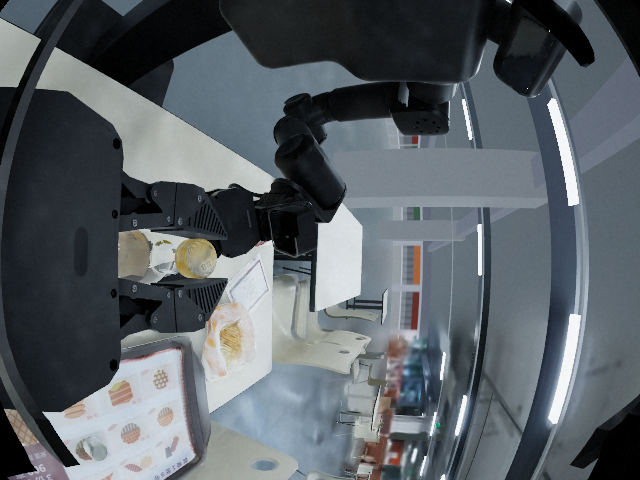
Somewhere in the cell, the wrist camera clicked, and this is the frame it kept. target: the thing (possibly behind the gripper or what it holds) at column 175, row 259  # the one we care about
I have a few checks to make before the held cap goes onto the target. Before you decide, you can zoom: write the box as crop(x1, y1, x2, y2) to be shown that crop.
crop(140, 210, 240, 310)
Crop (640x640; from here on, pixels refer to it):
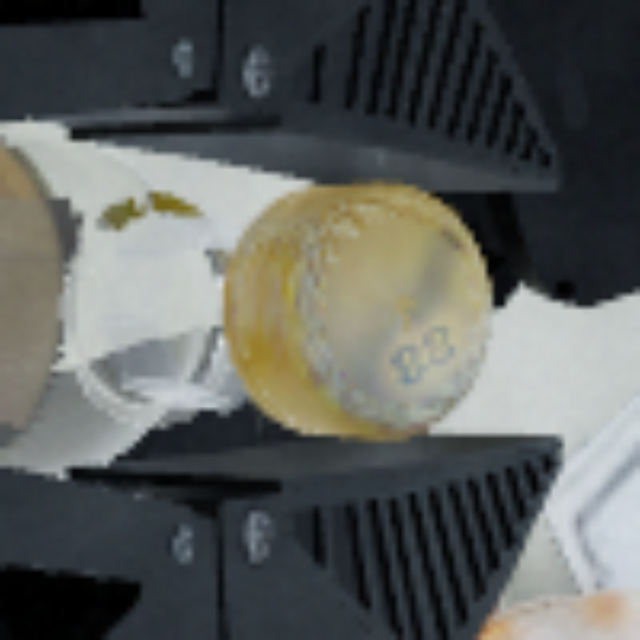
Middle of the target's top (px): [224, 314]
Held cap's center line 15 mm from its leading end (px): [392, 311]
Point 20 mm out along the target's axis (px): [329, 318]
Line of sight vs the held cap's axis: 33°
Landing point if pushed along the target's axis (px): [224, 307]
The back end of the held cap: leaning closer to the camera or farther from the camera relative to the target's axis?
Closer
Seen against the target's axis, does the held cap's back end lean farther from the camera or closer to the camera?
Closer
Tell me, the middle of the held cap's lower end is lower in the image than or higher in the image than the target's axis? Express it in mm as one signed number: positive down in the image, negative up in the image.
-1.0
